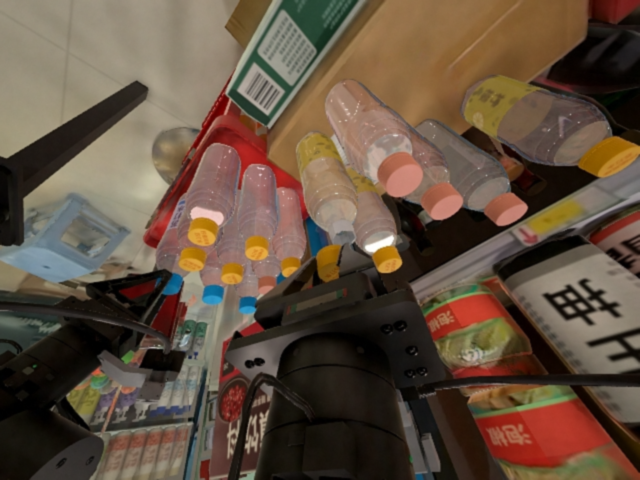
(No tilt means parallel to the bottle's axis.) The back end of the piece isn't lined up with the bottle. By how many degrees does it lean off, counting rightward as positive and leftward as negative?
-5°
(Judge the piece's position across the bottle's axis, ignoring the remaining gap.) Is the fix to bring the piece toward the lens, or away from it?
Away from the lens, 3.8 mm.
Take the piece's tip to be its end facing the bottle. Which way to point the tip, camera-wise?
Toward the camera.
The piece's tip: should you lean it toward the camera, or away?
toward
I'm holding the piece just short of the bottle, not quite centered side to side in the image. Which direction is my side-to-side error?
Leftward.
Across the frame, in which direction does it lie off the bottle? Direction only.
left
